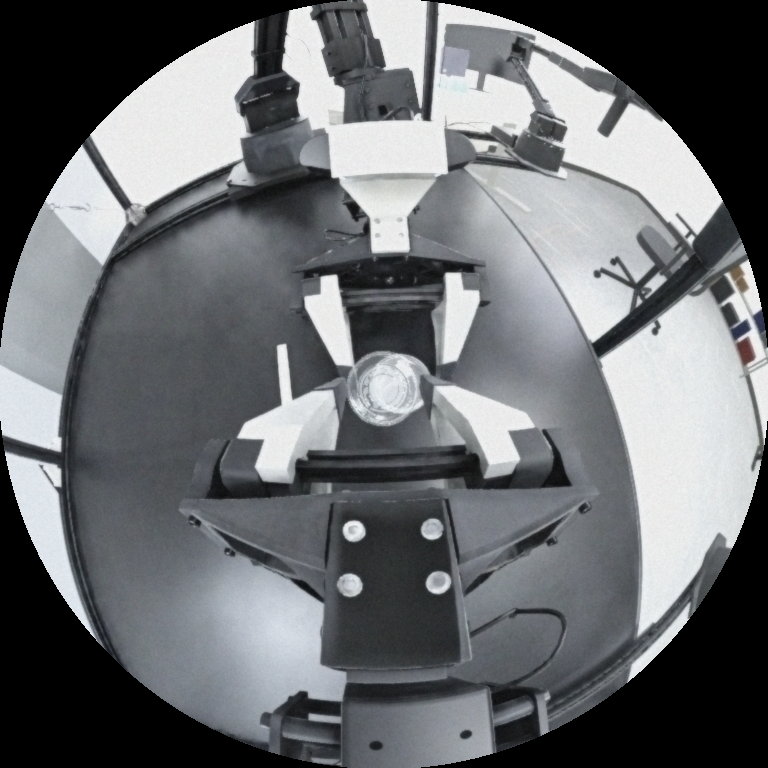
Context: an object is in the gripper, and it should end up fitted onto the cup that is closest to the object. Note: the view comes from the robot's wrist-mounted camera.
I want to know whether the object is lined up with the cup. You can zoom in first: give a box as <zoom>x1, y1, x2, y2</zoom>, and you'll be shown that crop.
<zoom>340, 330, 490, 480</zoom>
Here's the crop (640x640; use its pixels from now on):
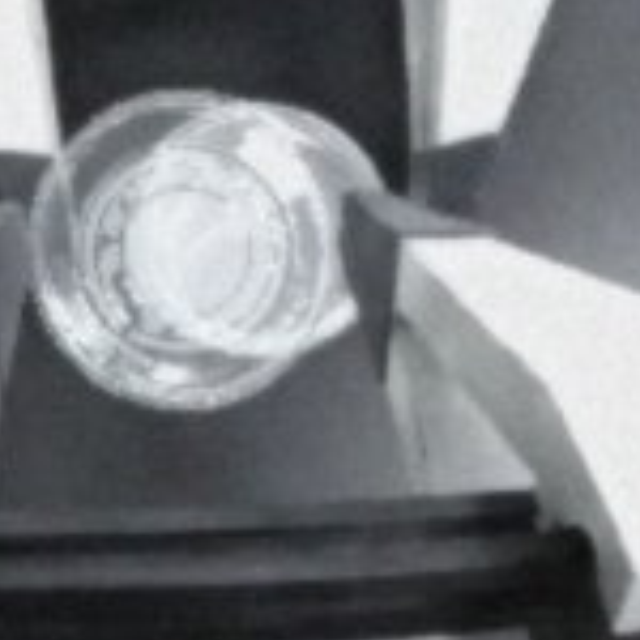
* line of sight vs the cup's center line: 19.7°
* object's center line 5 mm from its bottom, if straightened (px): (183, 239)
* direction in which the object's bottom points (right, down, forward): [0.00, -0.03, 1.00]
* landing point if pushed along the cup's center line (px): (184, 275)
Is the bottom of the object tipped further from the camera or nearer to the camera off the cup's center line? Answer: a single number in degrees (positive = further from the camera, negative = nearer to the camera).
20.8
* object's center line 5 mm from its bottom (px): (184, 252)
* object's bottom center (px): (184, 250)
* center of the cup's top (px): (259, 223)
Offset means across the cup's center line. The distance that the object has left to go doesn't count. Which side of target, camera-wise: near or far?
Near.
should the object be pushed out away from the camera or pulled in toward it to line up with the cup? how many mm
pushed out away from the camera, 10 mm
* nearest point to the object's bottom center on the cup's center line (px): (264, 194)
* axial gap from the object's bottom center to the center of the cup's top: 13 mm
